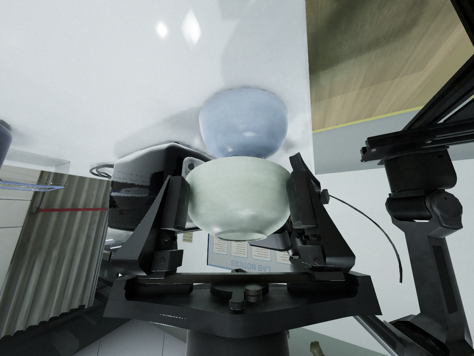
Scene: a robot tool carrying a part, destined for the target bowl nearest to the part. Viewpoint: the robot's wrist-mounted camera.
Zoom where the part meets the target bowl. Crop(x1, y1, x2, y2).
crop(120, 70, 320, 270)
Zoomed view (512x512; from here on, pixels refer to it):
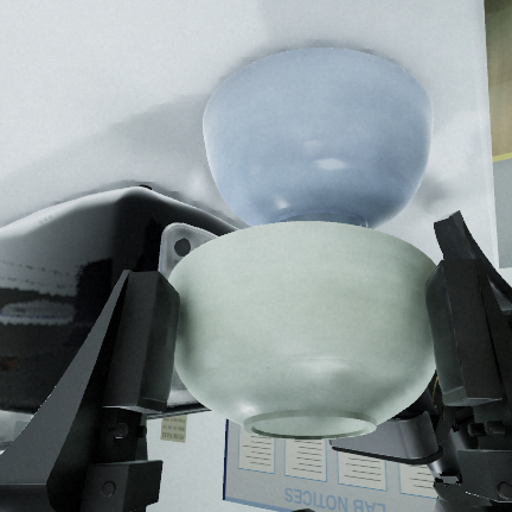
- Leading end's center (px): (305, 307)
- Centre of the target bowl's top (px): (318, 231)
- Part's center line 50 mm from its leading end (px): (307, 413)
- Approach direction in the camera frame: [0.00, -0.97, 0.23]
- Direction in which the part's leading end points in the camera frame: [-0.01, -0.84, 0.54]
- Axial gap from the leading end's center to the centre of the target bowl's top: 44.9 mm
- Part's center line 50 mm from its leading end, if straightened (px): (306, 414)
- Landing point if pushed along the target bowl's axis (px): (305, 222)

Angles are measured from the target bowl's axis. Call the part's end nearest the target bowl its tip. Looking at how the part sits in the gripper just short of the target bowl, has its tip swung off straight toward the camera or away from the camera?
Its tip has swung 19° away from the camera.

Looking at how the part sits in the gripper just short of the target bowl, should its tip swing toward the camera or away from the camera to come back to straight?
Its tip should swing 19° toward the camera.

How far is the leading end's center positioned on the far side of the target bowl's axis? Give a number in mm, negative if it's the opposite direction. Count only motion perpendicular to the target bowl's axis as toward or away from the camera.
-14.4

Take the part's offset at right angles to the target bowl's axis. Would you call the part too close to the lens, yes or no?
Yes

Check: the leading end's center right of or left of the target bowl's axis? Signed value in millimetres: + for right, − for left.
-7.2

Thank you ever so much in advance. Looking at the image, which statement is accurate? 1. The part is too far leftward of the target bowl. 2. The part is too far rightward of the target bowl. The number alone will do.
1
